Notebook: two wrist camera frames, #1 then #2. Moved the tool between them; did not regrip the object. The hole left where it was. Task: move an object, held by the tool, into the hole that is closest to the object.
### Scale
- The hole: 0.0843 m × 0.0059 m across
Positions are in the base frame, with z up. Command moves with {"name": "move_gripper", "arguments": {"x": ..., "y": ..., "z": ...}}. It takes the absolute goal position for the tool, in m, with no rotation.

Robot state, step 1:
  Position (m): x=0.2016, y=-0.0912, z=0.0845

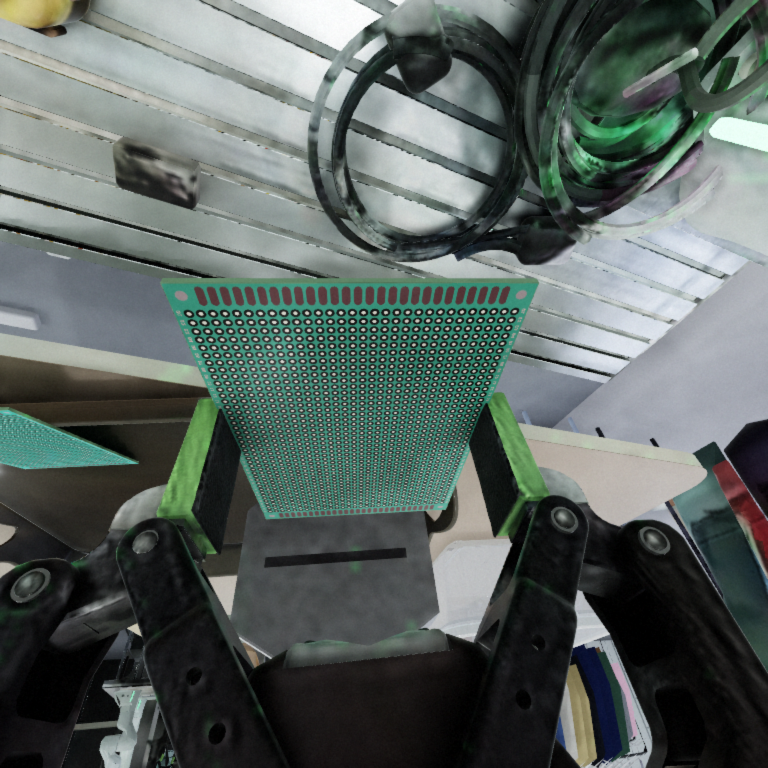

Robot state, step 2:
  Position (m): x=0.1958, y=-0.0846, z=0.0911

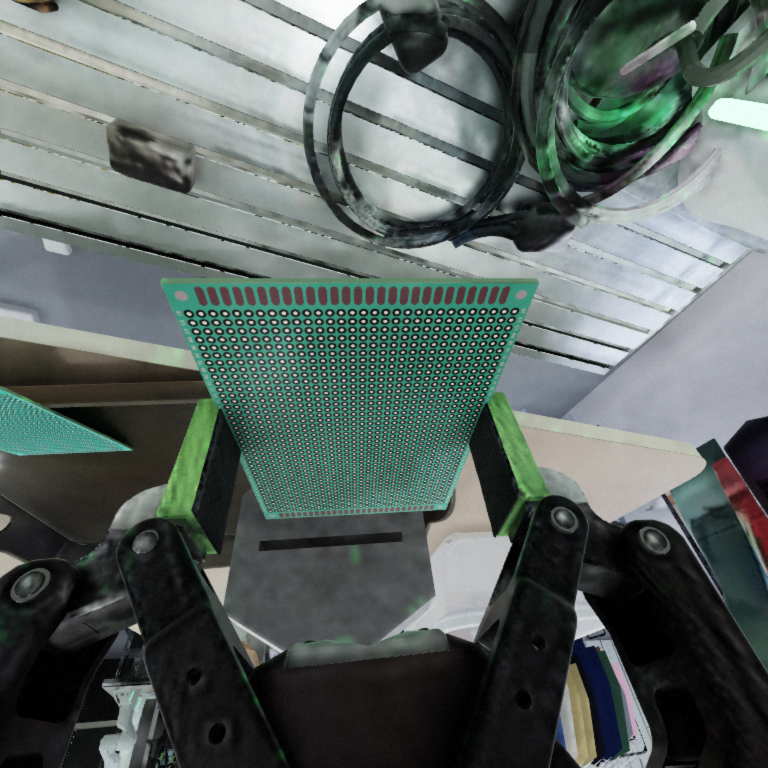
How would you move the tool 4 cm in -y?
{"name": "move_gripper", "arguments": {"x": 0.1958, "y": -0.1246, "z": 0.0911}}
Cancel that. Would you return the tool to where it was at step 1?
{"name": "move_gripper", "arguments": {"x": 0.2016, "y": -0.0912, "z": 0.0845}}
